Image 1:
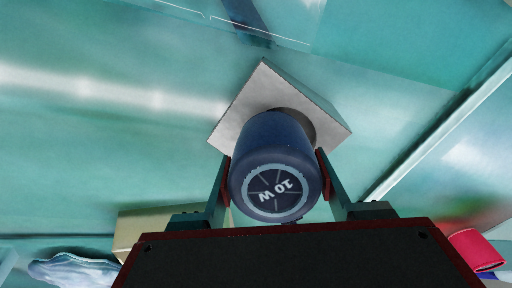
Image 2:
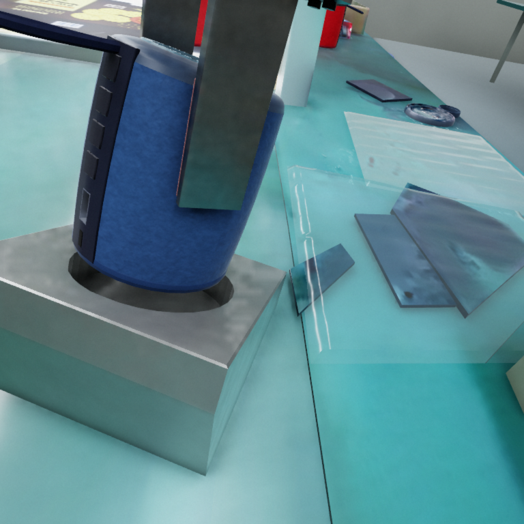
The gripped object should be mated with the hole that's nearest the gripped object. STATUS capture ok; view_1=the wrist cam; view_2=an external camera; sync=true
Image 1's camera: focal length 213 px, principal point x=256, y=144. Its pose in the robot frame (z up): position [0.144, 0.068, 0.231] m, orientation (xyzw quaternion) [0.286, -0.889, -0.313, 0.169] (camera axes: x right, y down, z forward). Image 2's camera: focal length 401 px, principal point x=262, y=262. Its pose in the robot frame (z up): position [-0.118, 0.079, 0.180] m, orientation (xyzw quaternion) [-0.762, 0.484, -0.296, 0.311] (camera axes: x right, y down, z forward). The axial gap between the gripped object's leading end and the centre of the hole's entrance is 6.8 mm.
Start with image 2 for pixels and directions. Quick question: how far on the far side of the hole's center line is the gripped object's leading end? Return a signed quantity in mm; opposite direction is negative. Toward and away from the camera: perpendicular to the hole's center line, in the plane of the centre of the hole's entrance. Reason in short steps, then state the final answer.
Image 2: leading end at x=153, y=251, hole at x=155, y=273
Image 1: leading end at x=271, y=141, hole at x=282, y=139
Let g be the gap along the axis, d the offset away from image 2's camera, and s the offset to the right in image 2
s ≈ -3.2 mm
In image 2 it looks 10.4 mm out along the axis: 0.92 g + 0.38 d = 10.4
In image 1 it looks -11.1 mm across the axis (right is positive): -0.99 d + 0.12 s = -11.1
Solving: g = 6.8 mm, d = 10.8 mm
So: 10.8
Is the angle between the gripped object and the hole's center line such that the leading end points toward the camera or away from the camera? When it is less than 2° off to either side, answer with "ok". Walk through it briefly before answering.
If it were straight, the gripped object would be seen about 70° from end-on
It's seen about 63° from end-on
Its back end leans 70 - 63 = 7° toward the camera, so its leading end points away from the camera
So: away
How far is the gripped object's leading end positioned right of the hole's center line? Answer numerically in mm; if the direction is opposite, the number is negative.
-3.2
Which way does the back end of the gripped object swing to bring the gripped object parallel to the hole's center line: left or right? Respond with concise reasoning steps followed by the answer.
Leading end at x=153, y=251
50 mm back along its center line: x=179, y=154
If it were straight, that would be at x=174, y=150
The difference has a component of 5.9 px right
At about 2.3 px/mm, that's 5.9 / 2.3 = 2.6 mm
Its back end leans asin(2.6 / 50) = 3° that way, so its leading end points left
So: left
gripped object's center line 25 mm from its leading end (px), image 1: x=272, y=152
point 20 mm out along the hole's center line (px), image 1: x=280, y=147
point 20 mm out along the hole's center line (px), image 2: x=164, y=233
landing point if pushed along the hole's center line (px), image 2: x=151, y=263
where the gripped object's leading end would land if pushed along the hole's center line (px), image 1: x=272, y=139
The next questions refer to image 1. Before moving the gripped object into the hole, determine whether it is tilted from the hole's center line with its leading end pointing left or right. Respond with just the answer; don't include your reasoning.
left
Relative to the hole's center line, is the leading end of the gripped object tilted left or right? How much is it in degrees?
8° left
